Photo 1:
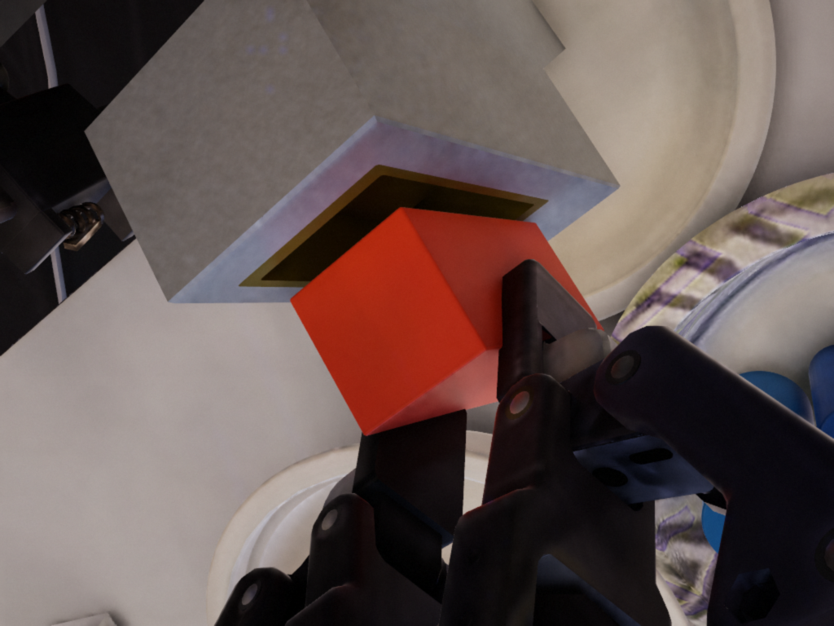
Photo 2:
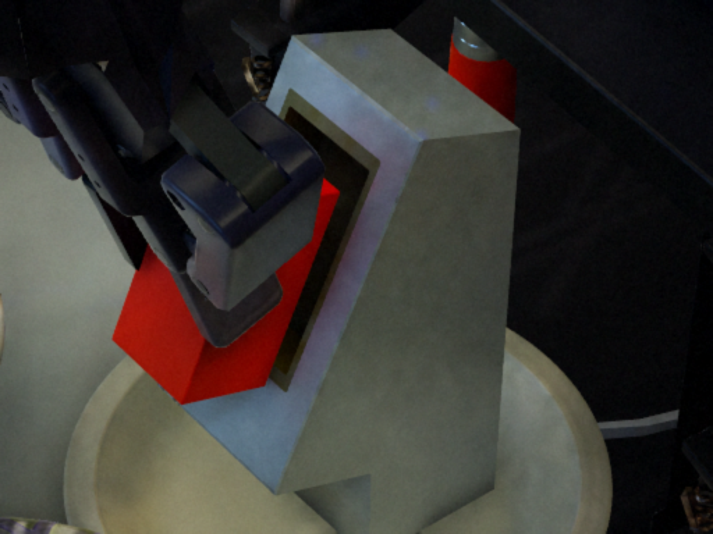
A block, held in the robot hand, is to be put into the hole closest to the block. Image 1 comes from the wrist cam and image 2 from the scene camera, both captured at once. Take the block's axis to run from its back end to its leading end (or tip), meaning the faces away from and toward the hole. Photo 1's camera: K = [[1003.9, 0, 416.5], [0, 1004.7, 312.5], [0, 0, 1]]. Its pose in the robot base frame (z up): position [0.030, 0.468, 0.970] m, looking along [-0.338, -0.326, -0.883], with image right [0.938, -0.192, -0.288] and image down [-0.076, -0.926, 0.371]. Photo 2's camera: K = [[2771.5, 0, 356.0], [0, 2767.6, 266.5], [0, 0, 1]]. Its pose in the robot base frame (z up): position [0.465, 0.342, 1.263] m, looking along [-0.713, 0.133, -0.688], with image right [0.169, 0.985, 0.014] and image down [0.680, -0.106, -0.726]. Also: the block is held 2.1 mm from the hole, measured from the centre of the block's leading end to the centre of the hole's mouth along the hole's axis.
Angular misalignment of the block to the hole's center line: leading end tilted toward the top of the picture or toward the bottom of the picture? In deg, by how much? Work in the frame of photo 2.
1° up

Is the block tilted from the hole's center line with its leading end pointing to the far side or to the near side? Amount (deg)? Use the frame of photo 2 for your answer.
1° to the near side

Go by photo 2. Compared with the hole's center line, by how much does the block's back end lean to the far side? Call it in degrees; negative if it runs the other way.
1

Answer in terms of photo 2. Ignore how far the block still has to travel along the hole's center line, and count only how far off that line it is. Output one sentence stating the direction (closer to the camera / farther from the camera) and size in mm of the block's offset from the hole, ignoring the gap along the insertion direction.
The block is 6.5 mm farther from the camera.

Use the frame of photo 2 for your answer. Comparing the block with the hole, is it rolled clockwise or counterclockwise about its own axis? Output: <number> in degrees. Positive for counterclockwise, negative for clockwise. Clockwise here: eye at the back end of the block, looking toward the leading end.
0

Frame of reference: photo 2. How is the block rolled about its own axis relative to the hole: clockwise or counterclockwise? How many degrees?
0°
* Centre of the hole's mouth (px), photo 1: [410, 238]
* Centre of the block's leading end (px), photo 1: [423, 256]
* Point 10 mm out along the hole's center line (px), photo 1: [435, 280]
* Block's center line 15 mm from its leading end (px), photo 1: [460, 318]
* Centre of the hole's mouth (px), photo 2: [287, 241]
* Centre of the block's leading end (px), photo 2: [266, 259]
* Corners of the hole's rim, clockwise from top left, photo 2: [289, 105], [370, 171], [286, 375], [210, 307]
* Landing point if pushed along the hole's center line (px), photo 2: [271, 258]
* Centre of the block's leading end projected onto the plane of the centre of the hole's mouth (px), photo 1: [418, 248]
